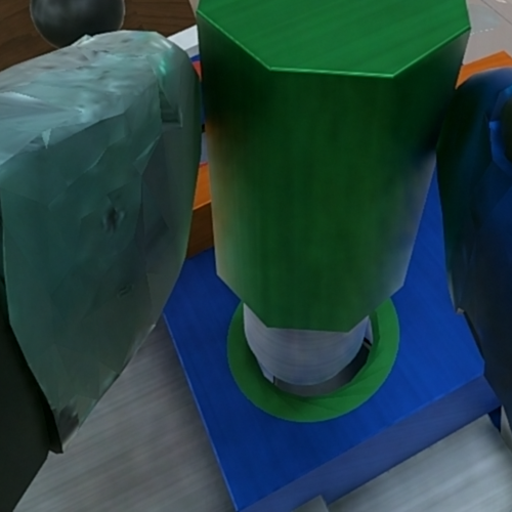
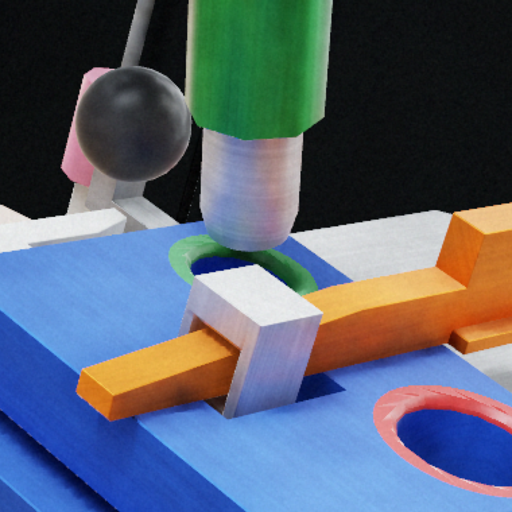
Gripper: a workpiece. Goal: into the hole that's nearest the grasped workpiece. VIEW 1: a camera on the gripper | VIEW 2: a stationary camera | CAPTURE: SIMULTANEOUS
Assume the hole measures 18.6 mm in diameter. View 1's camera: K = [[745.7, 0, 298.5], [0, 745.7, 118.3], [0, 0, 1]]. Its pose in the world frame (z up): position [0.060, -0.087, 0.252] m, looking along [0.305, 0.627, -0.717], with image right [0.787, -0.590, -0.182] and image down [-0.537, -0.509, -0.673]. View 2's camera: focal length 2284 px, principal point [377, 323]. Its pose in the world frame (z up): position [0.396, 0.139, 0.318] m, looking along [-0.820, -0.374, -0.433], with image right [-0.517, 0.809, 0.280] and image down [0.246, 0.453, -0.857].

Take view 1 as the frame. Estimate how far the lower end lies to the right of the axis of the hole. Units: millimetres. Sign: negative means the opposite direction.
-1.4

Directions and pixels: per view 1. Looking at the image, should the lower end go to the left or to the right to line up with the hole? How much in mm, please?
1.4 mm right

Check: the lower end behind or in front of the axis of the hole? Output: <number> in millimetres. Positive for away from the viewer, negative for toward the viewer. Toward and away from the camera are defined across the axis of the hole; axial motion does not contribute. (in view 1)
-3.4

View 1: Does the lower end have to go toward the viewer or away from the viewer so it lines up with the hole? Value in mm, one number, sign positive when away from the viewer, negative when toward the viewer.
3.4

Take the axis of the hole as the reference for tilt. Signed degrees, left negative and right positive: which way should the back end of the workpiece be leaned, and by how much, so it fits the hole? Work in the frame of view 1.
-12°

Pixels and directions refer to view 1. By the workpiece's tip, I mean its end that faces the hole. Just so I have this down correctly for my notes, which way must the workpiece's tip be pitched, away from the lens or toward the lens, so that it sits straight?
Toward

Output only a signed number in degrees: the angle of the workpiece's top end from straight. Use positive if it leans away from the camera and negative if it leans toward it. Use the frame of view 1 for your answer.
-4

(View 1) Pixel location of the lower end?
[303, 338]

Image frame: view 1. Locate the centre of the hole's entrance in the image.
[311, 333]

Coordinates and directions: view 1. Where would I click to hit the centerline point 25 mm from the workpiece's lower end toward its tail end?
[311, 241]

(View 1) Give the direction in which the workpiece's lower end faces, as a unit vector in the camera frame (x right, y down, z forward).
[-0.04, 0.68, 0.73]

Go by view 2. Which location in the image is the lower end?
[247, 232]

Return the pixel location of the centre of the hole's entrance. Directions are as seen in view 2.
[243, 272]

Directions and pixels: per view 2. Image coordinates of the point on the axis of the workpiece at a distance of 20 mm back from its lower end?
[253, 129]

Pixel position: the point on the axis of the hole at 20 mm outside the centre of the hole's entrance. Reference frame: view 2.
[273, 171]

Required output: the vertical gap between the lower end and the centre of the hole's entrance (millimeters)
6.1

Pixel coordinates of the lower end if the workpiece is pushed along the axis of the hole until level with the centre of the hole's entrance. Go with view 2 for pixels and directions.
[238, 262]

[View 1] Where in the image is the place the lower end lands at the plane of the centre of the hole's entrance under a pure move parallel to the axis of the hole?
[310, 356]

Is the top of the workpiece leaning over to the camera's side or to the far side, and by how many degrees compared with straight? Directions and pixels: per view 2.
To the camera's side, 5 degrees.

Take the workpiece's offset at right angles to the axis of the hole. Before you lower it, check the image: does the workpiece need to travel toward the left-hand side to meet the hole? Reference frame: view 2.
No

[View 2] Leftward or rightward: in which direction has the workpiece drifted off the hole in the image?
Leftward
